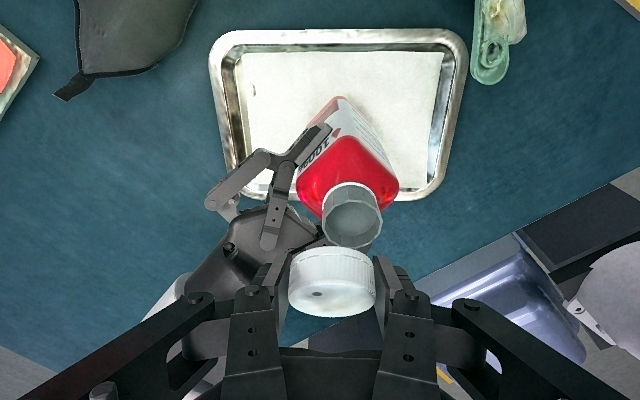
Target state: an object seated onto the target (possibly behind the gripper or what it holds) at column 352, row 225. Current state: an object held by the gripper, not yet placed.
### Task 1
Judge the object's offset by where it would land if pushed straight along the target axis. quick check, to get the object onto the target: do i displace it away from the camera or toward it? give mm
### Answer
toward the camera, 1.5 mm

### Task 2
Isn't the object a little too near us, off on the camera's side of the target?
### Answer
No

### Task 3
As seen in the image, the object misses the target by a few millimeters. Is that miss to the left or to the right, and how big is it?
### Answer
To the left, 12.5 mm

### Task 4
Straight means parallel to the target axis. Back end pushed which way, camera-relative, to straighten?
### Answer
Toward the camera.

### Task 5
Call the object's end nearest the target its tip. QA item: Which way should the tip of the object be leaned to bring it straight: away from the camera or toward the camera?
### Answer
The tip should be leaned 19° away from the camera.
